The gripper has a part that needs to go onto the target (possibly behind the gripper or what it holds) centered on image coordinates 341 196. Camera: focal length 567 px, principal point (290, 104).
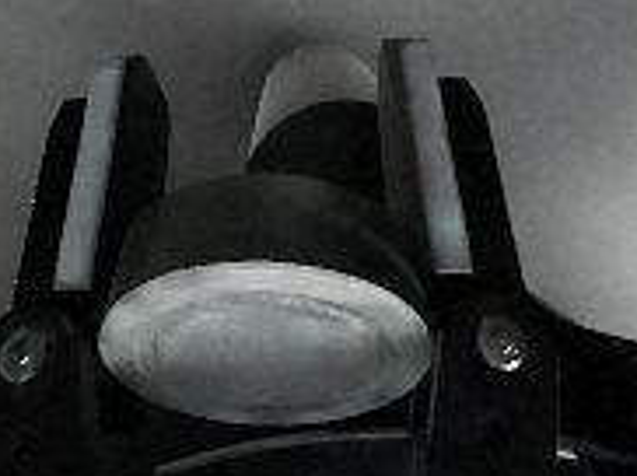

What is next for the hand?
Swing the part's rear end 3° to the right and 28° toward the viewer, pivoting on its leading end. Move the part 12.7 mm to the right and 3.9 mm away from the viewer. Then guide it straight on.
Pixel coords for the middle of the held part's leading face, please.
(269, 271)
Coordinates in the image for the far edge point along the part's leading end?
(284, 341)
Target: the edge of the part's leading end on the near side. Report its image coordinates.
(248, 172)
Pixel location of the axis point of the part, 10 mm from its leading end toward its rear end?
(265, 340)
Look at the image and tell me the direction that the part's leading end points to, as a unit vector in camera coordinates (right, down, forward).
[0.02, -0.66, 0.75]
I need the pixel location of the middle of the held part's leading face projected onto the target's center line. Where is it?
(361, 290)
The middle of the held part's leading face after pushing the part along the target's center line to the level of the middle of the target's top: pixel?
(276, 182)
